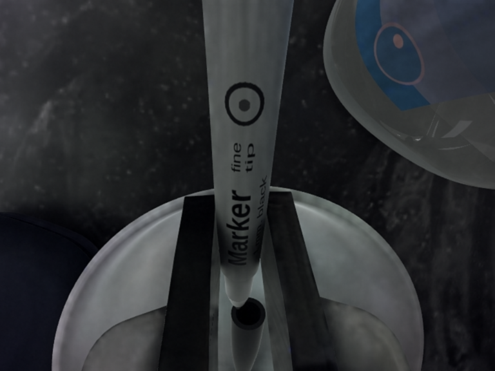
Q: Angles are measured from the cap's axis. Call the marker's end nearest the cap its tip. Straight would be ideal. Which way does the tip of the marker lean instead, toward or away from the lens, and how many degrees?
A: Away from the lens, 12°
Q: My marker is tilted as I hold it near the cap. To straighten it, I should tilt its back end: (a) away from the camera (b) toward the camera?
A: a
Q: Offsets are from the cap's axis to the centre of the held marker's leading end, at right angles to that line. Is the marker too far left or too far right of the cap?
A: left
